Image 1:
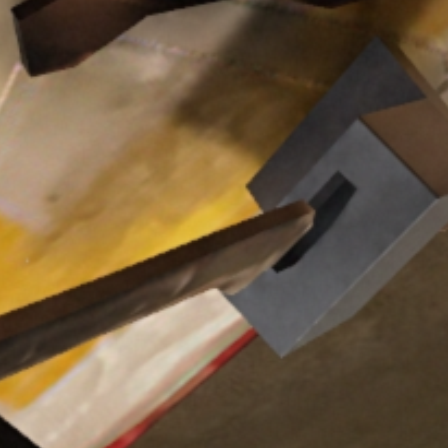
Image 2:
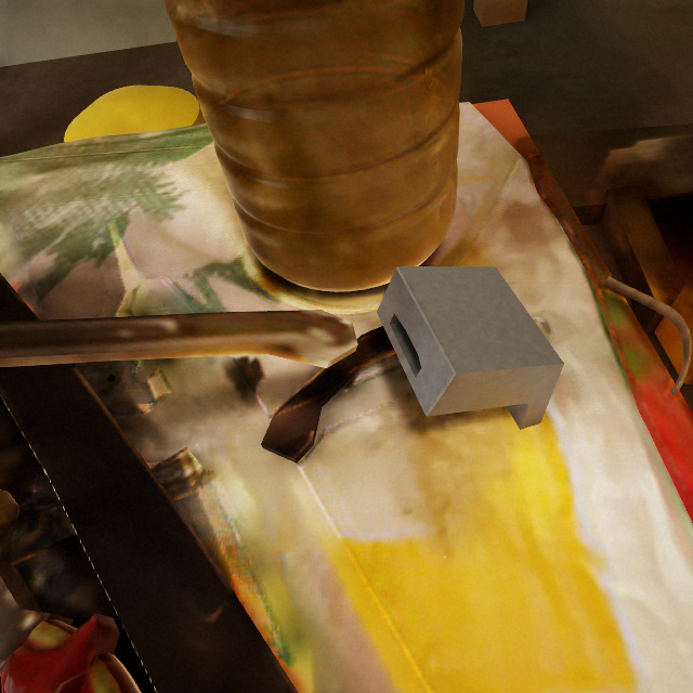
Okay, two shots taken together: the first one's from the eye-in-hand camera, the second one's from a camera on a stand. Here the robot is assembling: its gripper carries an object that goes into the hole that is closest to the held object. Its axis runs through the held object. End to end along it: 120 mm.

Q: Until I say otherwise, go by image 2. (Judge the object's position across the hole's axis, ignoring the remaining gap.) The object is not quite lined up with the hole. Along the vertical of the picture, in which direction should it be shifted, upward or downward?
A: Downward
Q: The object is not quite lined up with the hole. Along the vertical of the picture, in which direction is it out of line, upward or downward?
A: Upward
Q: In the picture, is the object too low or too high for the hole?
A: It's too high in the picture.
